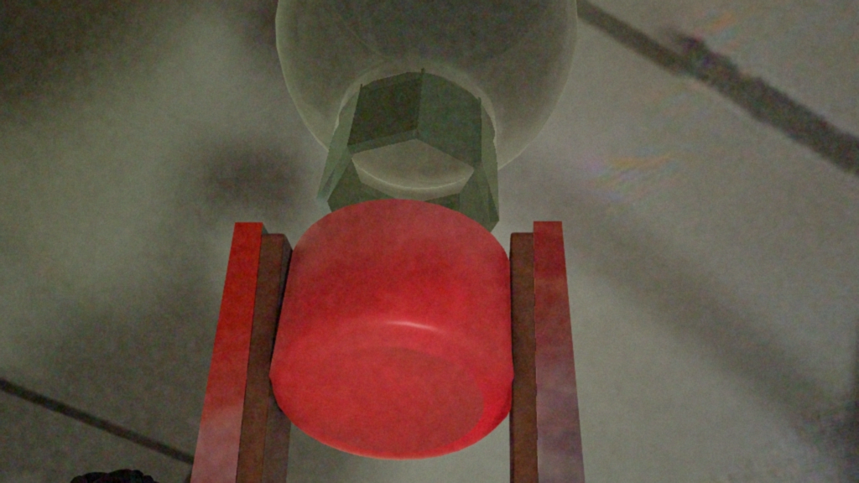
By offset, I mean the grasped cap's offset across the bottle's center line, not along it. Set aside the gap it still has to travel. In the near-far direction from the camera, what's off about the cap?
It's too far from the camera.
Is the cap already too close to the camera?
No
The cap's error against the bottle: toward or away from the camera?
Away
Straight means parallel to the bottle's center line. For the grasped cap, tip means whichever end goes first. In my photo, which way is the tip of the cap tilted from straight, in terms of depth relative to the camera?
Toward the camera
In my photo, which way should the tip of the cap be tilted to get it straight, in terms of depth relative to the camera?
Away from the camera
